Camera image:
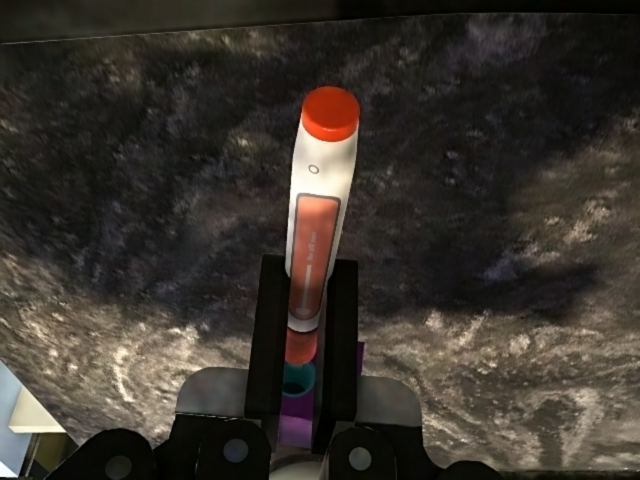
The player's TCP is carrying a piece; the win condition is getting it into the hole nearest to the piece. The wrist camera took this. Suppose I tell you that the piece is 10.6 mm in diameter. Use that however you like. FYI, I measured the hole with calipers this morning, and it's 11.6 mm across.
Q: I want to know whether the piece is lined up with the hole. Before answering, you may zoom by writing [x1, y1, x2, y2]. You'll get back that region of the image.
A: [220, 270, 370, 420]
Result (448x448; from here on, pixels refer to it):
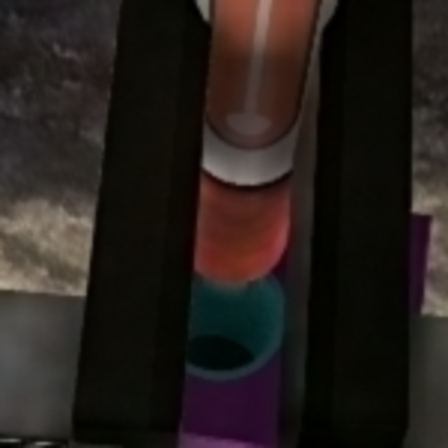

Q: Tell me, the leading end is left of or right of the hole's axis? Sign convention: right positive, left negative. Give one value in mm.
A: 0.2

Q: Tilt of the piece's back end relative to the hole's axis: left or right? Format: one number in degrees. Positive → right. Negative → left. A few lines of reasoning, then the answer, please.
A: Leading end at (232,231)
30 mm back along its center line: (251,95)
If it were straight, that would be at (248,99)
The difference has a component of 2.0 px right
At about 12.9 px/mm, that's 2.0 / 12.9 = 0.2 mm
Its back end leans asin(0.2 / 30) = 0° that way
So: 0

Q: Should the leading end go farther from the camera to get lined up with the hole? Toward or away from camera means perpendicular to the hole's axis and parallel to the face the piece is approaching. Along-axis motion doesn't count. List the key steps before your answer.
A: Leading end at (232,231), hole at (219,313)
Gap along the axis ≈ 18.2 mm
Pushed straight in, it lands at (224,293)
Its miss has a component of 19.9 px farther from the camera
Scale that way ≈ 9.83 px/mm
Offset = 19.9 / 9.83 = 2.0 mm
So: No

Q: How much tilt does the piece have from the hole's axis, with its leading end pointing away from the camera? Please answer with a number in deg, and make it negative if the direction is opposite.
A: -1
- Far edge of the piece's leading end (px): (238,179)
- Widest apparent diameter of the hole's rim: 118 px
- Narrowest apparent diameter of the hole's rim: 114 px
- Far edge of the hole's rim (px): (226,257)
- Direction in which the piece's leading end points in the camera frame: [-0.08, 0.49, 0.87]
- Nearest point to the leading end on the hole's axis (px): (227,252)
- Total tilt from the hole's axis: 1°
